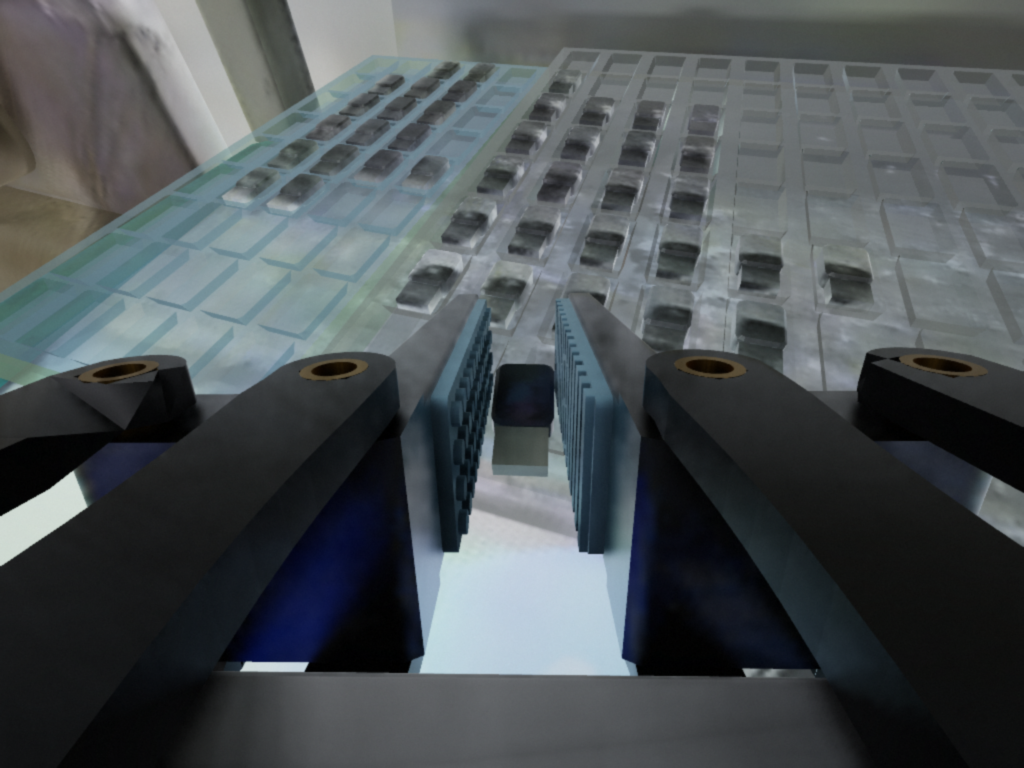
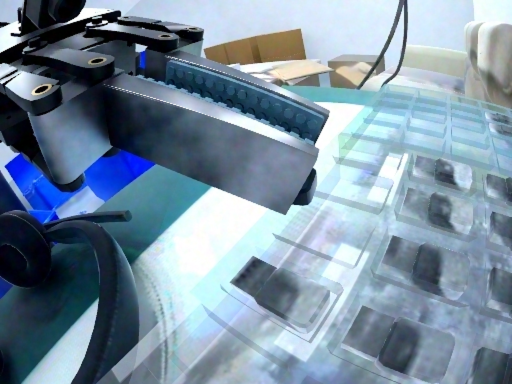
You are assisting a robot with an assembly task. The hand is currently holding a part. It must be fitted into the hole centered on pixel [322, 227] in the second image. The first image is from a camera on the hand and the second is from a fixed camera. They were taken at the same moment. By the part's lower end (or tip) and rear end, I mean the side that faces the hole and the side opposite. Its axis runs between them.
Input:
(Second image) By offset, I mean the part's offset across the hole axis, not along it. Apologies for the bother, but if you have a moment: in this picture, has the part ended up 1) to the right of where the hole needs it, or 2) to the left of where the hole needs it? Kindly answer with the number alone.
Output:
2
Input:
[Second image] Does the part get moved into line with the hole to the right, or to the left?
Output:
right
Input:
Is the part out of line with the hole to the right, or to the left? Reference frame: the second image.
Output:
left
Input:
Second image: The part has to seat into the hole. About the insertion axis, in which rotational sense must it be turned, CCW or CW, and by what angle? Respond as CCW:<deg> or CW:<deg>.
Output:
CW:15
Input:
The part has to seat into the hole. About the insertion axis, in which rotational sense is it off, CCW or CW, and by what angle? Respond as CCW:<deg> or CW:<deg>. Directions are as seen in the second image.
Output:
CCW:15
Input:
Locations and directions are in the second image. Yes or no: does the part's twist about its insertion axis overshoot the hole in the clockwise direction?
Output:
No
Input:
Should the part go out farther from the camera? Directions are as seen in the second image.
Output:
No
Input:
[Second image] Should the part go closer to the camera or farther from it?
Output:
Closer
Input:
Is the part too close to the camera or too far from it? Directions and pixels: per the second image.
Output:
Too far
